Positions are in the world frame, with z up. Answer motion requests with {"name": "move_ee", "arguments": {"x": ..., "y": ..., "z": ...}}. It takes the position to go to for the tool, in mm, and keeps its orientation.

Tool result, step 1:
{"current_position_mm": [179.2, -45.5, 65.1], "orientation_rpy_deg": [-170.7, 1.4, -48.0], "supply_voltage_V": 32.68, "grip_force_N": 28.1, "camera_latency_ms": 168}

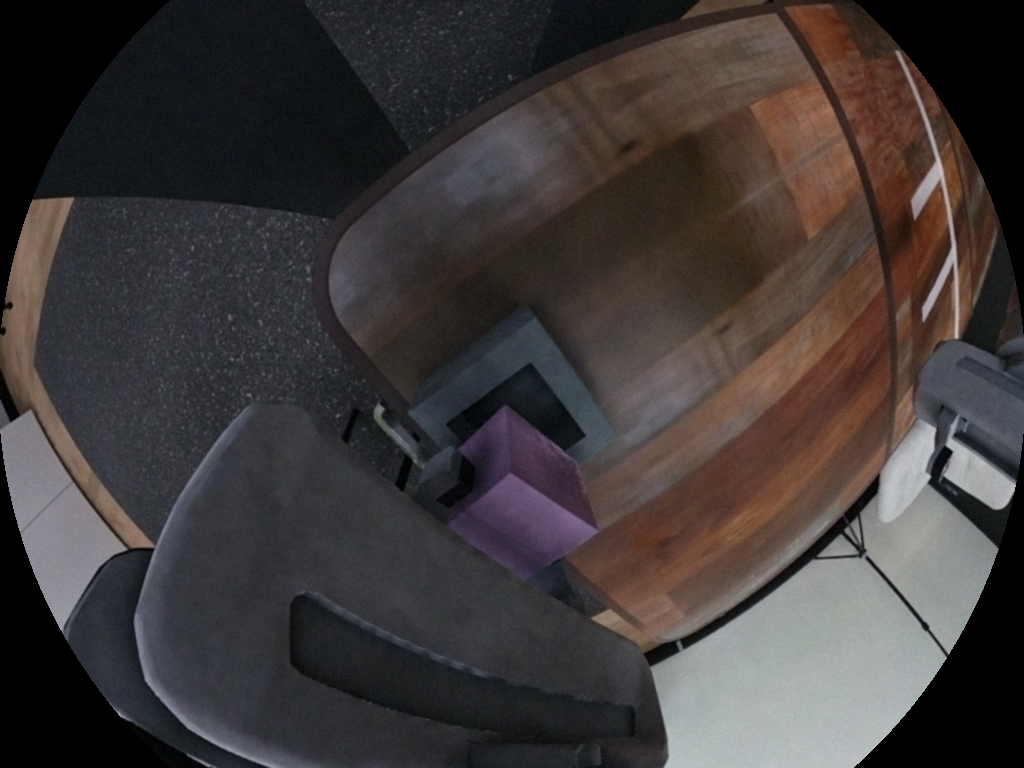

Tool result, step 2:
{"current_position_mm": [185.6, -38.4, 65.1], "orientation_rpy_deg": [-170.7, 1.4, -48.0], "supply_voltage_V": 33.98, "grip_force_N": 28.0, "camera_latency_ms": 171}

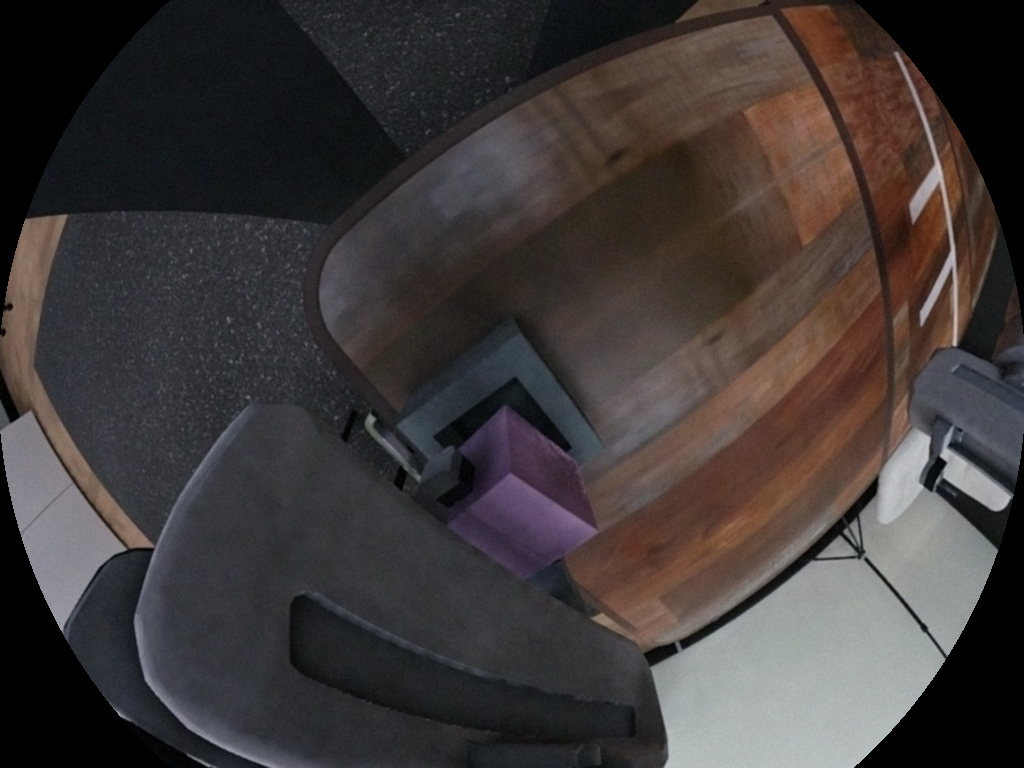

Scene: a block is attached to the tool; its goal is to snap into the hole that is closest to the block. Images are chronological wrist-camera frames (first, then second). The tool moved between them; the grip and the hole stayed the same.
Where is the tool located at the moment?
[185.6, -38.4, 65.1]
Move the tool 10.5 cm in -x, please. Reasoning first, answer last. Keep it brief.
Now at [185.6, -38.4, 65.1]
Move by [-105.0, 0.0, 0.0]
x: 185.6 - 105.0 = 80.6
y: -38.4 + 0.0 = -38.4
z: 65.1 + 0.0 = 65.1
Answer: {"name": "move_ee", "arguments": {"x": 80.6, "y": -38.4, "z": 65.1}}
